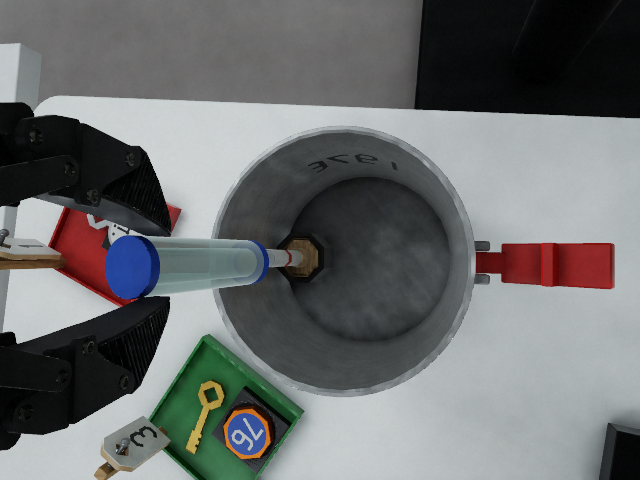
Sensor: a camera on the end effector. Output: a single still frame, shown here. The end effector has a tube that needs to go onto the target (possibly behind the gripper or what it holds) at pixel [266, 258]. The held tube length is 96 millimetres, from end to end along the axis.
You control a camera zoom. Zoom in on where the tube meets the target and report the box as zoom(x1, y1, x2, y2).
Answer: zoom(200, 210, 300, 310)
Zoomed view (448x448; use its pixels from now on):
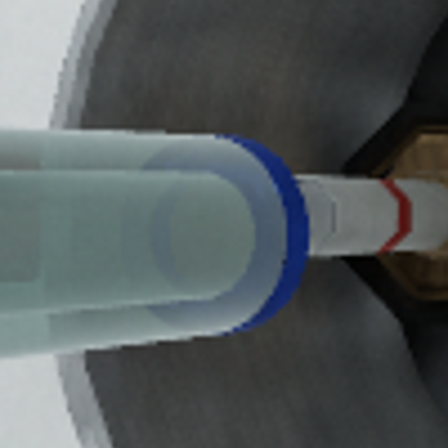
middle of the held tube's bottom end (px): [225, 233]
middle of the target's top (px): [298, 216]
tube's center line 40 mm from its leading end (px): [44, 241]
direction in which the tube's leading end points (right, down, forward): [0.41, 0.02, 0.91]
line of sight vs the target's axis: 20.0°
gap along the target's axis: 14 mm
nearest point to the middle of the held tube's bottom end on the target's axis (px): [264, 216]
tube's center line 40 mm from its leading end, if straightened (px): [100, 238]
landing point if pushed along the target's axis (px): [262, 232]
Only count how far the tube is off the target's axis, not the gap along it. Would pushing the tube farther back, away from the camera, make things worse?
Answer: Yes
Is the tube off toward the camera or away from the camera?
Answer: away from the camera
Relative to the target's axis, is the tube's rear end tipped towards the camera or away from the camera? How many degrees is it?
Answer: away, 11.3°
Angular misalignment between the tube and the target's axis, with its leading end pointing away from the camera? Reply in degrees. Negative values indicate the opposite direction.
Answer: -11.3
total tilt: 11.3°
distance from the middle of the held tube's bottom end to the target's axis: 6 mm
